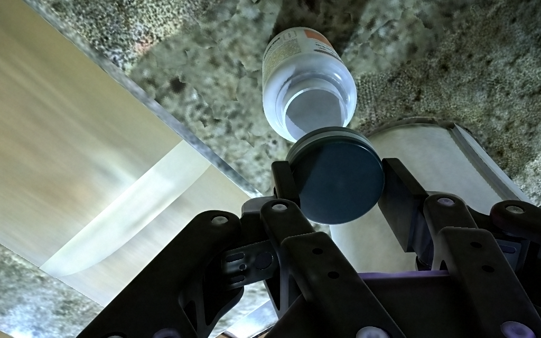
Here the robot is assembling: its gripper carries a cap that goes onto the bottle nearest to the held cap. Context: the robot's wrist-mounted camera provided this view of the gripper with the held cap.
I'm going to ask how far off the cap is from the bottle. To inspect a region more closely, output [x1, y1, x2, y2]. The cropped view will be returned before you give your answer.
[220, 30, 420, 230]
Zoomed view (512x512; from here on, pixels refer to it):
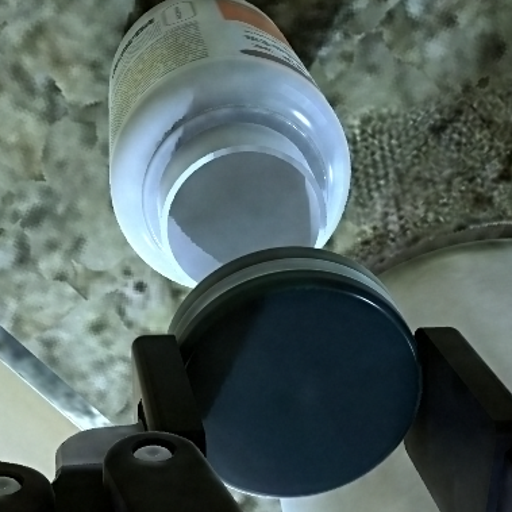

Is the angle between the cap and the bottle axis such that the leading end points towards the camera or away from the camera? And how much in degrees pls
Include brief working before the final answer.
If it were straight, the cap would be seen about 30° from end-on
It's seen about 30° from end-on
Its back end leans 30 - 30 = 0°
Answer: 0°

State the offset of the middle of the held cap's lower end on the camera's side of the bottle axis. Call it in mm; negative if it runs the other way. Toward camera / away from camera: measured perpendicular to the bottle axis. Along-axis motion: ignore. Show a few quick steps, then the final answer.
Leading end at (283, 356), bottle at (243, 225)
Gap along the axis ≈ 34.3 mm
Pushed straight on, it lands at (257, 271)
Its miss has a component of 47.7 px away from the camera
Scale that way ≈ 4.75 px/mm
Offset = 47.7 / 4.75 = 10.0 mm
Answer: -10.0
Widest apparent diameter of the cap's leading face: 245 px
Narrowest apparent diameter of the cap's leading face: 208 px
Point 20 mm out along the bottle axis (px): (256, 269)
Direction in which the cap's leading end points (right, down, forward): [-0.02, -0.48, 0.88]
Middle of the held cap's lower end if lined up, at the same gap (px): (267, 305)
